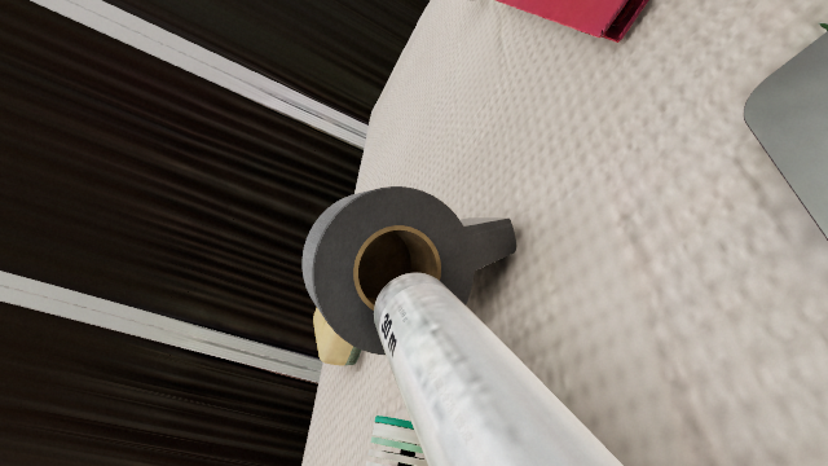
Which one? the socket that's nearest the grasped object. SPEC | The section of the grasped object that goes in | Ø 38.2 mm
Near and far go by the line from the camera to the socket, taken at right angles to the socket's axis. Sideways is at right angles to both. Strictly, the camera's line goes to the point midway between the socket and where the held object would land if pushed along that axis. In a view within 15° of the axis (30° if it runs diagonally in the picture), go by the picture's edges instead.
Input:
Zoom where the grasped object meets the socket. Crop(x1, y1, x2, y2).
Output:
crop(240, 56, 650, 466)
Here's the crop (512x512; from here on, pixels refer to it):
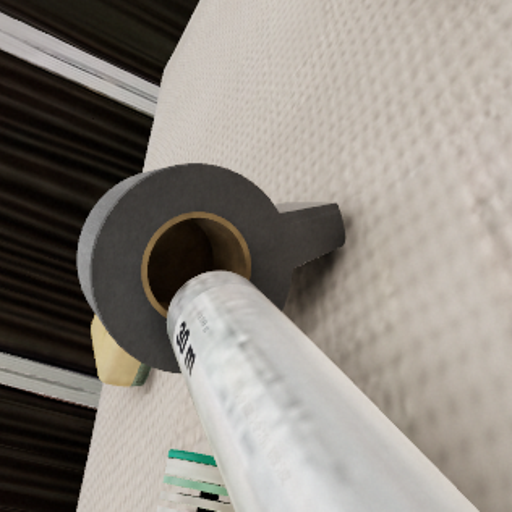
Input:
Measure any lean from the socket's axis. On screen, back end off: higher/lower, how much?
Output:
Lower, 11°
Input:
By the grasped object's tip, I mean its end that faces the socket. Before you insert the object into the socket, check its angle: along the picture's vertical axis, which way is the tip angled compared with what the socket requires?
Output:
Up
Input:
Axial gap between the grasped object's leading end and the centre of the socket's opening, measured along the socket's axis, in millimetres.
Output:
5.1 mm
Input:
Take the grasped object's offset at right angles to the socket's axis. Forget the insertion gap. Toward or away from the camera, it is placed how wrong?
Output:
Too far away from the camera
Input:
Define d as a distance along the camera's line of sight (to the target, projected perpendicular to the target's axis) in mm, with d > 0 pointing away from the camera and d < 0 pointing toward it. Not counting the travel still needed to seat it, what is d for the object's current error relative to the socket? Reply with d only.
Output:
12.5
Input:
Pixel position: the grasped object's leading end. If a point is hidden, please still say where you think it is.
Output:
(215, 316)
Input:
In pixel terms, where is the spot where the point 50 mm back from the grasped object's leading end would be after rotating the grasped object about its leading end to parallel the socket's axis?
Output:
(272, 350)
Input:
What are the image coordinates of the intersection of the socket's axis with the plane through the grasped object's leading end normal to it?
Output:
(202, 270)
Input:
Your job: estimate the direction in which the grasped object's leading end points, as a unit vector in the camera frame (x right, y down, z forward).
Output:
[-0.25, -0.21, 0.95]
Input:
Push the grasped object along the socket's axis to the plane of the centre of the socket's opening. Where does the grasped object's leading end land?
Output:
(210, 314)
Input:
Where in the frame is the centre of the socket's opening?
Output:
(198, 269)
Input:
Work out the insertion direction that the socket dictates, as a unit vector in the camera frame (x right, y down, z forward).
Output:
[-0.33, -0.03, 0.94]
